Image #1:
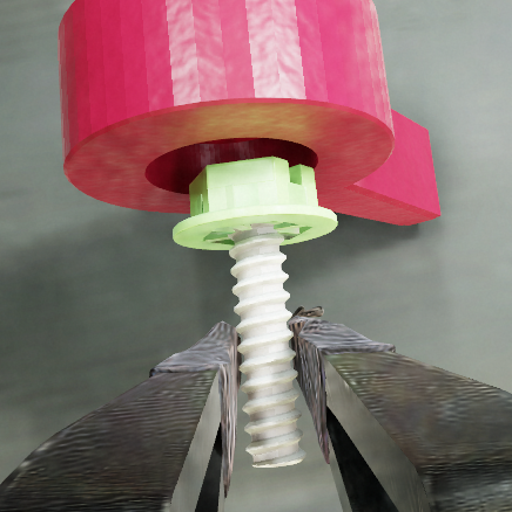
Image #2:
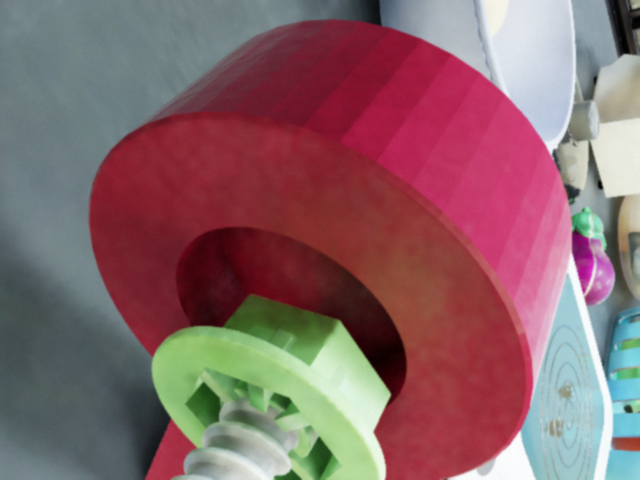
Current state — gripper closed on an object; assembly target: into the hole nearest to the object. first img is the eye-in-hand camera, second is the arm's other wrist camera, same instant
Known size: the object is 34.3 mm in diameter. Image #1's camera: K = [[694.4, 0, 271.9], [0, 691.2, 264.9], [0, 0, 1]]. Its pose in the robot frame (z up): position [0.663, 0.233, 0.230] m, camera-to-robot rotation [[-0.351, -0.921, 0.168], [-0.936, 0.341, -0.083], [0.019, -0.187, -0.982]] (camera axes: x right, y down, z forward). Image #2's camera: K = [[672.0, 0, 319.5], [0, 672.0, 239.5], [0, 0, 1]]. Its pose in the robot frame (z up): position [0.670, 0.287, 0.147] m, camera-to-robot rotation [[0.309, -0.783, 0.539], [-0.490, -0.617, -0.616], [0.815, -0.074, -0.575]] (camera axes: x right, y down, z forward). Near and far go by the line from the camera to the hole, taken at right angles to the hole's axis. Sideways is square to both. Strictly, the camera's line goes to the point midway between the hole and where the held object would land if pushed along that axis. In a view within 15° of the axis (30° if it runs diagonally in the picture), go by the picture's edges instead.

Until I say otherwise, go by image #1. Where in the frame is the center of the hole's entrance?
x=232, y=169
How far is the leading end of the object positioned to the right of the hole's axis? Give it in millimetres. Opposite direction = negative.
3.7
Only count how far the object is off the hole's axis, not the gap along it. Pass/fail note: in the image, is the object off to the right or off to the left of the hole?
Off to the right
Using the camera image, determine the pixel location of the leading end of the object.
x=250, y=175
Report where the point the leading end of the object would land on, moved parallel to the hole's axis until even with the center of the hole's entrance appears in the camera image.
x=249, y=163
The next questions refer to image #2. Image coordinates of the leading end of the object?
x=304, y=362
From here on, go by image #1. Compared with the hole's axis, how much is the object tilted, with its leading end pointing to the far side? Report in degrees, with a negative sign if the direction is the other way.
-2
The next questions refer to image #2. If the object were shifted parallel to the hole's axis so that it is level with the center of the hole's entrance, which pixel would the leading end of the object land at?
x=312, y=349
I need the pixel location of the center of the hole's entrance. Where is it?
x=284, y=330
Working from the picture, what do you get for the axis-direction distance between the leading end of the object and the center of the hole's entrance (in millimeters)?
2.7 mm
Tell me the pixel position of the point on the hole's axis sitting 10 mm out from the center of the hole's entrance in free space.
x=251, y=381
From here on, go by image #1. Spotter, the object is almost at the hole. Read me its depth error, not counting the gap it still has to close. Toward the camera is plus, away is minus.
+3.2 mm
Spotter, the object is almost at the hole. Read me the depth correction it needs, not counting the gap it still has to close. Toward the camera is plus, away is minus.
-3.2 mm
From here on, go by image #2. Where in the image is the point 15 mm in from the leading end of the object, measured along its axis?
x=250, y=446
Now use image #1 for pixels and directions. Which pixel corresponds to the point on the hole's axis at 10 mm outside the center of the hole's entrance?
x=236, y=214
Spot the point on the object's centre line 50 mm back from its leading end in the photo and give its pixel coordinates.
x=272, y=414
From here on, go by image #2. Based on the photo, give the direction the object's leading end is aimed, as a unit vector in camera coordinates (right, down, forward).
[0.45, -0.60, 0.66]
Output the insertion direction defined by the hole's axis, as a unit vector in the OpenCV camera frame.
[0.42, -0.60, 0.68]
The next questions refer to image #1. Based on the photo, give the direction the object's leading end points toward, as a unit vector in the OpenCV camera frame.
[-0.09, -0.98, 0.15]
